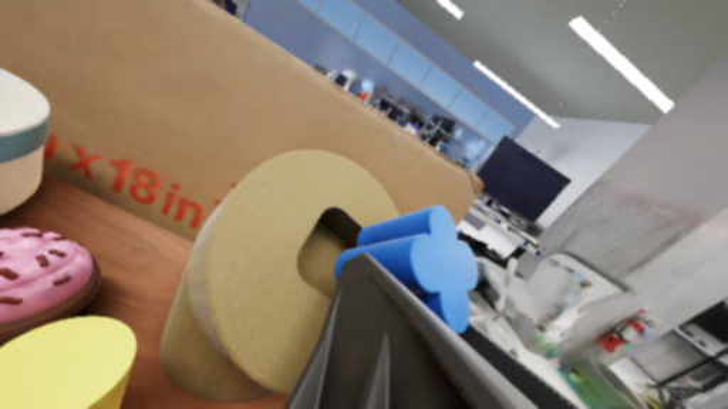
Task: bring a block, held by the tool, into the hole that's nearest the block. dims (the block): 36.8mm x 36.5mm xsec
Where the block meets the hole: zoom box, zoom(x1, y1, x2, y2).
zoom(220, 150, 460, 390)
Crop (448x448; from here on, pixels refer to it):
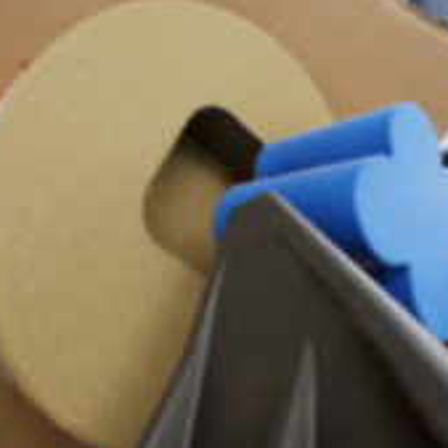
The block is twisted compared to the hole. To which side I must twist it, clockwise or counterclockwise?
Counterclockwise
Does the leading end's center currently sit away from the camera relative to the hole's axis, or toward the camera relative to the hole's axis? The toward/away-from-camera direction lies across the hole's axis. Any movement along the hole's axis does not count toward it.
away
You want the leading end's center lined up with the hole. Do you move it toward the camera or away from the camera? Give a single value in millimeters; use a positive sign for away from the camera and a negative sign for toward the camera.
-13
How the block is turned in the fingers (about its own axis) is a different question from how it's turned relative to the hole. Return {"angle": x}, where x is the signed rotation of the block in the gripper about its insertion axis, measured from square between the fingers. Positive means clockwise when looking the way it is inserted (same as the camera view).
{"angle": 24}
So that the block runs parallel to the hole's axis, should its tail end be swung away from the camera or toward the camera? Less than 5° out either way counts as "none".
none
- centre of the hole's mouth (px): (227, 195)
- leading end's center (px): (283, 225)
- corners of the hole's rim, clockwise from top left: (206, 90), (298, 175), (250, 308), (124, 223)
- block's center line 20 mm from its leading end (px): (345, 219)
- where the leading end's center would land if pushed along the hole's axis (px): (269, 226)
